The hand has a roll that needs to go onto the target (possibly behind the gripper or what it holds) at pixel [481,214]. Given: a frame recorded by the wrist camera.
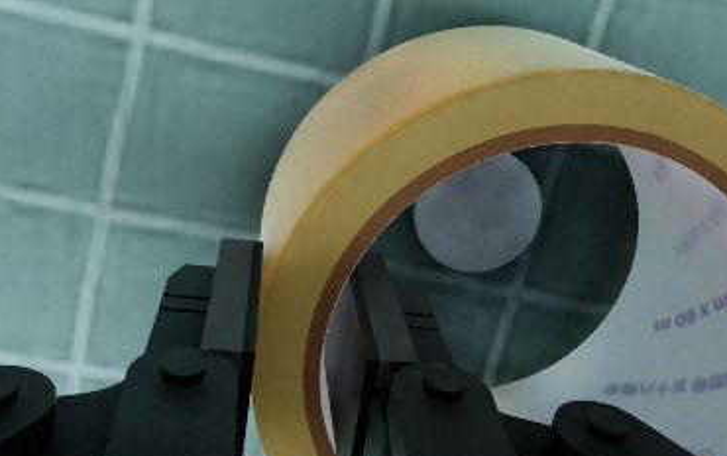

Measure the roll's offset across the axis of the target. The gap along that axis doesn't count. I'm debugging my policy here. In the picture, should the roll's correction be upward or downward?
Upward

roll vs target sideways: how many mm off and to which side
0.7 mm, left

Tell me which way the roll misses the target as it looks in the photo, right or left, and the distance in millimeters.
Left, 0.7 millimeters
